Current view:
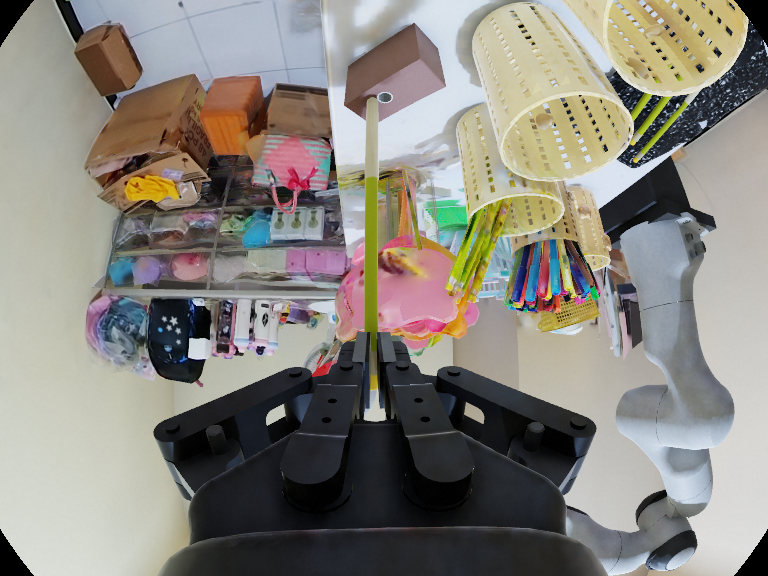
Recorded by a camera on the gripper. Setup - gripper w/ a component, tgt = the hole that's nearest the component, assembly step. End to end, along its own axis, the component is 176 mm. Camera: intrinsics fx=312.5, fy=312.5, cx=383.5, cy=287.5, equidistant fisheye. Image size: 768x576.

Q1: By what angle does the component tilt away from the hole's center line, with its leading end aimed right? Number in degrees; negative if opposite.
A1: 0
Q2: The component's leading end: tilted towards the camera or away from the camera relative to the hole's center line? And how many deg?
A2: towards, 4°
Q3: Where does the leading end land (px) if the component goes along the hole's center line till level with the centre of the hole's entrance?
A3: (372, 97)
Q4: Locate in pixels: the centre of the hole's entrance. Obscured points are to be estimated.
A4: (385, 97)
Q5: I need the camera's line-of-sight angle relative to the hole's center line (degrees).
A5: 42°
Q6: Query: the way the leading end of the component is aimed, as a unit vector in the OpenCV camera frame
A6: [-0.01, -0.99, 0.17]
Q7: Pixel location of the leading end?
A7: (372, 99)
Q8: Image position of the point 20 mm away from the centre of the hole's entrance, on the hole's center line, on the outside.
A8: (385, 117)
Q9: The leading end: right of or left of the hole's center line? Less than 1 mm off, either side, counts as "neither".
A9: left
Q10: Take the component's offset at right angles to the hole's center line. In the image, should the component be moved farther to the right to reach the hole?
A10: Yes
